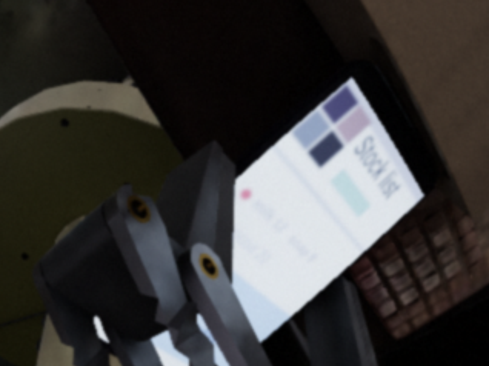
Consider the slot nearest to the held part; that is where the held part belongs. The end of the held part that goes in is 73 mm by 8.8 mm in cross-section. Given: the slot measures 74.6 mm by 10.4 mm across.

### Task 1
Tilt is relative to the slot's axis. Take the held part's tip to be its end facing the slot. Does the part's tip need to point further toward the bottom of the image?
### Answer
Yes
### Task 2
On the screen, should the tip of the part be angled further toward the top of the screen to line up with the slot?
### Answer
No
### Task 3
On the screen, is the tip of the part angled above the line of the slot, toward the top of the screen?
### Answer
Yes
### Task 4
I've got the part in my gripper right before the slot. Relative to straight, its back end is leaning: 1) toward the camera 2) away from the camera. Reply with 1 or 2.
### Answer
1
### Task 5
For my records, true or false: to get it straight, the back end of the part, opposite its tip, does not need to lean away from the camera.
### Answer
False
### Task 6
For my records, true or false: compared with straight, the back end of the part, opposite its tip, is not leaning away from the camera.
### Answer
True
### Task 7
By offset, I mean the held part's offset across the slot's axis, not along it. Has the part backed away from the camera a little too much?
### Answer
Yes
